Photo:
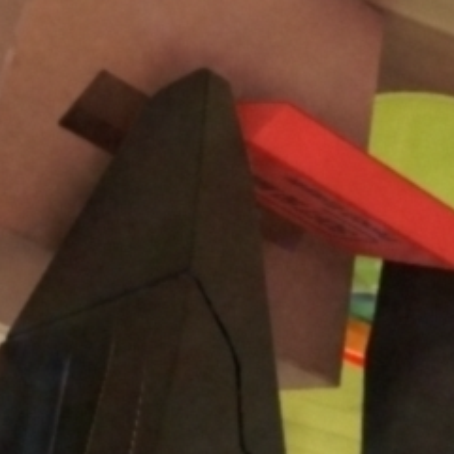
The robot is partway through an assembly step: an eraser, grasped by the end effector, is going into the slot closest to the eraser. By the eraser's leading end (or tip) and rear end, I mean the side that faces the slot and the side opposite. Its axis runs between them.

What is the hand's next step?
Swing the eraser's rear end 11 degrees up in the image and 8 degrees farther from the camera, pivoting on its leading end. Shift the eraser 4 mm up in the image and 10 mm closer to the camera. Then slide it straight in.
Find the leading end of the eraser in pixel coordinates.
(273, 182)
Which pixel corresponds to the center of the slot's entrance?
(202, 165)
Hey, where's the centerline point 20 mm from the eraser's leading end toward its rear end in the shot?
(378, 190)
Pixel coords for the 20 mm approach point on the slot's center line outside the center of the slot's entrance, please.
(312, 137)
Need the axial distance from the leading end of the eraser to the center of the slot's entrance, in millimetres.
2 mm
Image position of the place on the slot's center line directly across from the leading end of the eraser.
(214, 162)
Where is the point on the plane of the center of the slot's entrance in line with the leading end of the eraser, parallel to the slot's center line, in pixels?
(261, 185)
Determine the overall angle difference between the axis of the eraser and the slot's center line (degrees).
13 degrees
